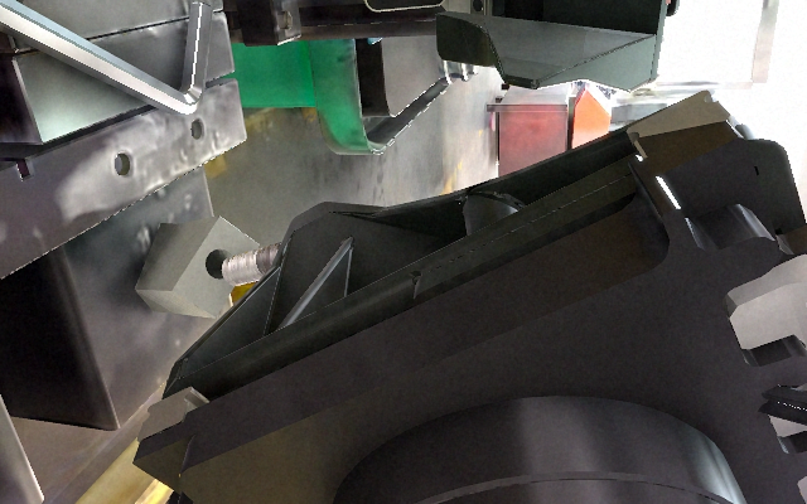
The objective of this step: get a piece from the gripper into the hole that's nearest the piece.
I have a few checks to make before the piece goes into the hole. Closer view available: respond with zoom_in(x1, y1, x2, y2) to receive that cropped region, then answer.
zoom_in(160, 210, 300, 350)
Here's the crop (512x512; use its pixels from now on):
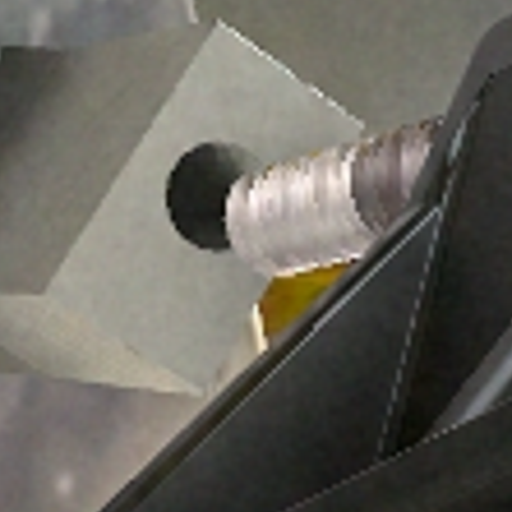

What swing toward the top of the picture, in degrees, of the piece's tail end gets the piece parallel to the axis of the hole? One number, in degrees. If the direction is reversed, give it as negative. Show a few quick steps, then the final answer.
Leading end at [263, 224]
10 mm back along its center line: [337, 204]
If it were straight, that would be at [312, 222]
The difference has a component of 17.3 px toward the top of the picture
At about 11.74 px/mm, that's 17.3 / 11.74 = 1.5 mm
Its tail end leans asin(1.5 / 10) = 9° that way, so its leading end points toward the bottom of the picture
Answer: -9

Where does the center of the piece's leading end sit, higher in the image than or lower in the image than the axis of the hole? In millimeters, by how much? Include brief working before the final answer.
Leading end at [263, 224], hole at [219, 196]
Gap along the axis ≈ 21.0 mm
Pushed straight in, it lands at [173, 226]
Its miss has a component of 28.1 px toward the bottom of the picture
Scale that way ≈ 10.44 px/mm
Offset = 28.1 / 10.44 = 2.7 mm
Answer: 2.7 mm lower

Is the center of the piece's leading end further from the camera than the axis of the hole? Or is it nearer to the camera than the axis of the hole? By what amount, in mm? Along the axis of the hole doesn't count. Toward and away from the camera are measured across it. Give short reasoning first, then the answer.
Leading end at [263, 224], hole at [219, 196]
Gap along the axis ≈ 21.0 mm
Pushed straight in, it lands at [173, 226]
Its miss has a component of 47.1 px nearer to the camera
Scale that way ≈ 10.12 px/mm
Offset = 47.1 / 10.12 = 4.7 mm
Answer: 4.7 mm nearer

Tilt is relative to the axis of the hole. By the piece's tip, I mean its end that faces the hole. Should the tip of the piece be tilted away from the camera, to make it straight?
Yes
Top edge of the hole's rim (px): [217, 140]
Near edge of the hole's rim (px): [164, 198]
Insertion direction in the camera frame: [-0.62, 0.03, 0.79]
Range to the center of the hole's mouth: 23.4 cm
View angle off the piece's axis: 39°
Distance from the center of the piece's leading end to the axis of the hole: 5.4 mm
